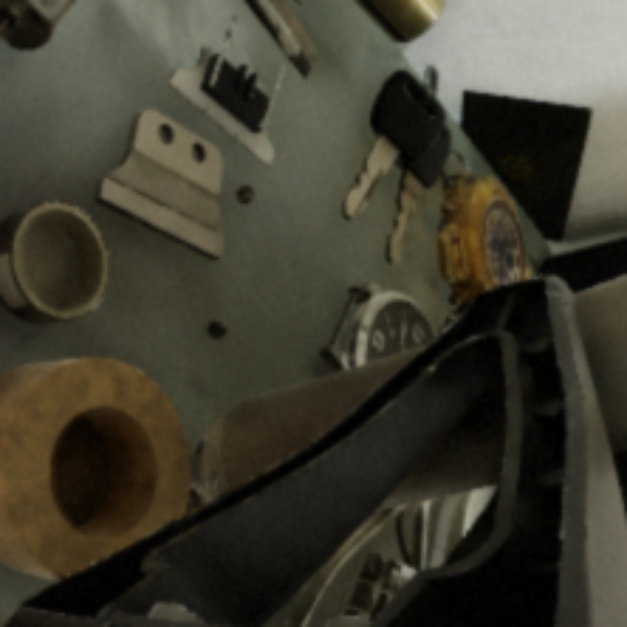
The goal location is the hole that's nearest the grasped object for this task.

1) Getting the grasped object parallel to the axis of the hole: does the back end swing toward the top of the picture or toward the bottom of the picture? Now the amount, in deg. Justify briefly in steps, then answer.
Leading end at (237, 468)
50 mm back along its center line: (501, 401)
If it were straight, that would be at (497, 459)
The difference has a component of 57.7 px toward the top of the picture
At about 6.92 px/mm, that's 57.7 / 6.92 = 8.3 mm
Its back end leans asin(8.3 / 50) = 10° that way, so its leading end points toward the bottom of the picture
So: 10 deg down
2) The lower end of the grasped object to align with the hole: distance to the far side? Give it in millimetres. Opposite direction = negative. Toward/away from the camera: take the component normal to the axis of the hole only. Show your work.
Leading end at (237, 468), hole at (105, 472)
Gap along the axis ≈ 17.6 mm
Pushed straight in, it lands at (169, 467)
Its miss has a component of 63.6 px to the far side
Scale that way ≈ 4.24 px/mm
Offset = 63.6 / 4.24 = 15.0 mm
So: -15.0
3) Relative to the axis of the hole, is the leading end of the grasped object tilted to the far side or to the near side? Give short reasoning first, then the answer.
If it were straight, the grasped object would be seen about 46° from end-on
It's seen about 51° from end-on
Its back end leans 51 - 46 = 5° to the far side, so its leading end points to the near side
So: near side
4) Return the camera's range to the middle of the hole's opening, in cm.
15.9 cm
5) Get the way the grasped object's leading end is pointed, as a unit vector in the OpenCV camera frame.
[-0.77, 0.39, 0.50]
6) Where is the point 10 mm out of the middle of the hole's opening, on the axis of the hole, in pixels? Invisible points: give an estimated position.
(142, 474)
